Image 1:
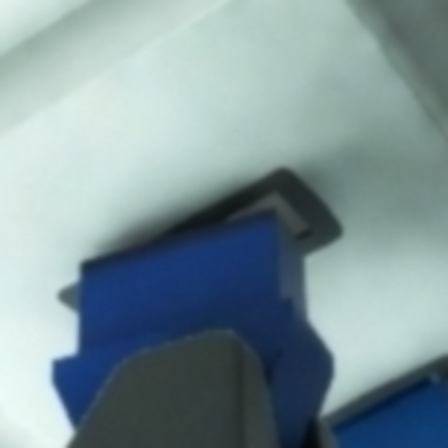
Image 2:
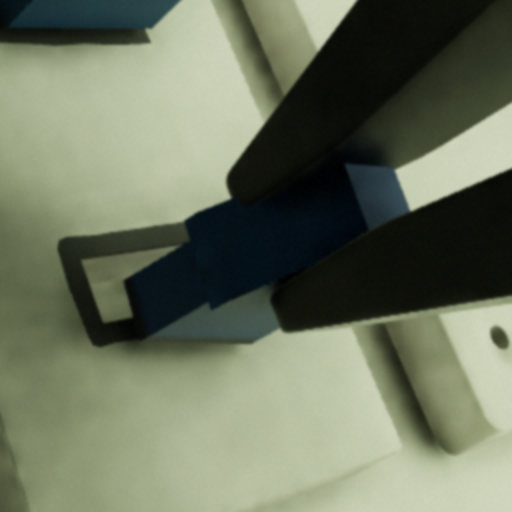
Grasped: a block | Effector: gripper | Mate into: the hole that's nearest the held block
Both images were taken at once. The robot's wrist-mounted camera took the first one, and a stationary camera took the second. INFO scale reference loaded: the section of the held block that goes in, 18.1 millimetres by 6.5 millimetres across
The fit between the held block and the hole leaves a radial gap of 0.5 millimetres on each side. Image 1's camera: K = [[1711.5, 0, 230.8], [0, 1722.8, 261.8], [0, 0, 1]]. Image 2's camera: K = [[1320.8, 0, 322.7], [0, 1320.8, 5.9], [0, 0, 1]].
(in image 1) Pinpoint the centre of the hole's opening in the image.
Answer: (203, 263)

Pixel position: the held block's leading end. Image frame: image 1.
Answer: (191, 255)

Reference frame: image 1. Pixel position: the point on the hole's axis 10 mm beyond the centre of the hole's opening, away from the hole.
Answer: (228, 351)

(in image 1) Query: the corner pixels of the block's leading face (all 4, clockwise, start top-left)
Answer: (79, 261), (275, 206), (303, 248), (113, 300)

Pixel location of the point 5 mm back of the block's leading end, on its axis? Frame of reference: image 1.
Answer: (192, 304)

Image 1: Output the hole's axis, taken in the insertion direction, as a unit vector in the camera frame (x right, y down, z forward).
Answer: [-0.22, -0.74, 0.63]

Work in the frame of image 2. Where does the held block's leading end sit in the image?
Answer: (189, 313)

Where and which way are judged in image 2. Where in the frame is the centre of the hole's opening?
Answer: (162, 278)

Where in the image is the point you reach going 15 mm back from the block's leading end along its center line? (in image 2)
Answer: (298, 250)

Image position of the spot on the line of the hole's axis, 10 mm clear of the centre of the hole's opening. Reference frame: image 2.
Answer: (216, 236)

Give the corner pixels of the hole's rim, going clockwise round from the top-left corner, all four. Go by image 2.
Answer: (79, 256), (215, 237), (239, 297), (102, 324)

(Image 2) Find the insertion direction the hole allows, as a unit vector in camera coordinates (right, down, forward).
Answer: [-0.63, 0.55, 0.56]

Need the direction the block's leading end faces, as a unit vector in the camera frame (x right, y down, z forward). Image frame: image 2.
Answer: [-0.77, 0.51, 0.39]

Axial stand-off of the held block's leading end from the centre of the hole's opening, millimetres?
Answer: 3 mm

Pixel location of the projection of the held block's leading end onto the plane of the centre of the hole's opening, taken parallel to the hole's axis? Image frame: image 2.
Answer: (172, 326)

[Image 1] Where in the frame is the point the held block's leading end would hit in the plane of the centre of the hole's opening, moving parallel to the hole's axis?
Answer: (183, 227)

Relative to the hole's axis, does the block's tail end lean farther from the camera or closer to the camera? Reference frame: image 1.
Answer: Farther

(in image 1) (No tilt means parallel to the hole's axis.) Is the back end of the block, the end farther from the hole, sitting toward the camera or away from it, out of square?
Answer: Away from it

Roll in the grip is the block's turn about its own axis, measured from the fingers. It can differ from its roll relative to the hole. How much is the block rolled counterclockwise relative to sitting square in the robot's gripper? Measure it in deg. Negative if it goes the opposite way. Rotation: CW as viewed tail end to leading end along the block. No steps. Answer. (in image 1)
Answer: -5

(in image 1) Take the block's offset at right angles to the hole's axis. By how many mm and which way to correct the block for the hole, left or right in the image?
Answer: 1 mm right

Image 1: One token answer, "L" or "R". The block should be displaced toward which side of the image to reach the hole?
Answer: R

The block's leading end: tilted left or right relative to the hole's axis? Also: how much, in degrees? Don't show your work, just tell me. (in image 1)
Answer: 12° right

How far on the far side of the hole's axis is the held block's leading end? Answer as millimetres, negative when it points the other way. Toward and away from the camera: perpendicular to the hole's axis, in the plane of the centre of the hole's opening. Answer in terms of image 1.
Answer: -5

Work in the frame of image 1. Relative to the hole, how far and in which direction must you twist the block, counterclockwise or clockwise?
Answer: Twist it 6° counterclockwise.

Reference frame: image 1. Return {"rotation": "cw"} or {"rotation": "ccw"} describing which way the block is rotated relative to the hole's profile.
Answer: {"rotation": "cw"}
